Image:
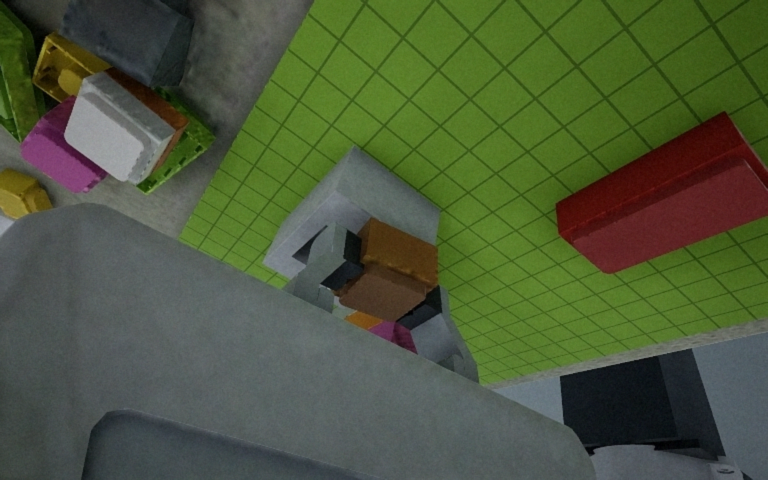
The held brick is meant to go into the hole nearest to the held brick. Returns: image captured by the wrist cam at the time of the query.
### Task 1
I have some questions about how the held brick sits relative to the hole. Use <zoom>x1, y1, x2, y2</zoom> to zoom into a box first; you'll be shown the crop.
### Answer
<zoom>200, 20, 550, 370</zoom>
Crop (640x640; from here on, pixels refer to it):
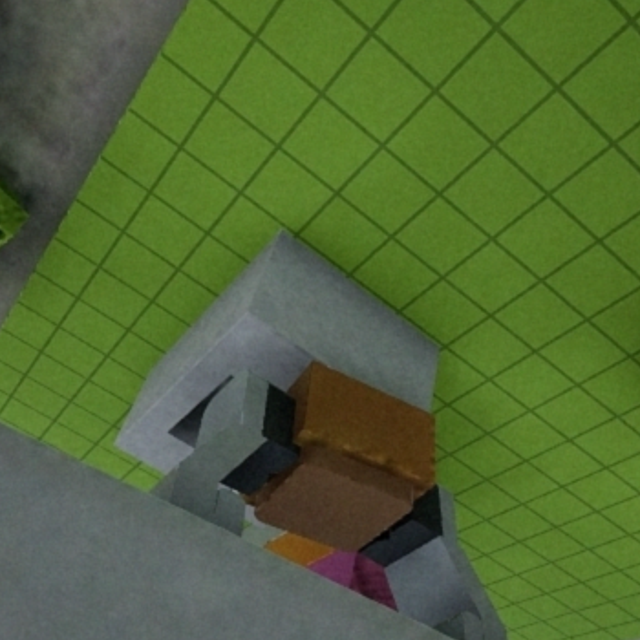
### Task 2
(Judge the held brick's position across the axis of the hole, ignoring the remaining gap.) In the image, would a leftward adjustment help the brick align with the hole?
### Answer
Yes
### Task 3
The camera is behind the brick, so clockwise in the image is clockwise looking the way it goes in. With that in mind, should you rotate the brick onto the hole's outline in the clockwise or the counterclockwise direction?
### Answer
Rotate it in the clockwise direction.
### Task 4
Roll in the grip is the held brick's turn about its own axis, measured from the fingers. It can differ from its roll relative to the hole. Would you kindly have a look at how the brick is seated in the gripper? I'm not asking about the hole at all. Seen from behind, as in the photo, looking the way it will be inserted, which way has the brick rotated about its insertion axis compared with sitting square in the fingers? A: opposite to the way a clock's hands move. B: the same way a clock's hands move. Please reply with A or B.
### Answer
A
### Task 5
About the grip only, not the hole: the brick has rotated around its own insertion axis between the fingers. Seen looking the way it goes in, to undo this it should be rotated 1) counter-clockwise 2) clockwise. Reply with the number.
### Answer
2
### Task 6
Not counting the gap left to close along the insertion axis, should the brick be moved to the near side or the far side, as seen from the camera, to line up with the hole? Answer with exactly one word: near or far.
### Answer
far
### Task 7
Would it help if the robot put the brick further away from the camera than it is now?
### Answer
Yes
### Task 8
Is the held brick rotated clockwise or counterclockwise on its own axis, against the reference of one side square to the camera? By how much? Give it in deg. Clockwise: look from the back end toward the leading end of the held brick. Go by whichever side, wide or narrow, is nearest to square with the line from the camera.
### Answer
27° clockwise
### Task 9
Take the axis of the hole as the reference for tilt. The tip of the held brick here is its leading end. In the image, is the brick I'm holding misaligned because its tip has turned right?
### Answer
No
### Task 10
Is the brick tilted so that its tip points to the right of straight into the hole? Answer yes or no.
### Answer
no
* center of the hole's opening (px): (252, 439)
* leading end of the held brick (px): (339, 424)
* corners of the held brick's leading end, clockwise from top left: (313, 358), (435, 414), (362, 479), (249, 434)
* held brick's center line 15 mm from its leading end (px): (334, 478)
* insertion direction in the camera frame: [0.20, -0.74, 0.64]
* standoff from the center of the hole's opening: 4 mm
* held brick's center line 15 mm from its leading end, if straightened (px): (326, 476)
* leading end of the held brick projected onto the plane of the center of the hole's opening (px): (343, 412)
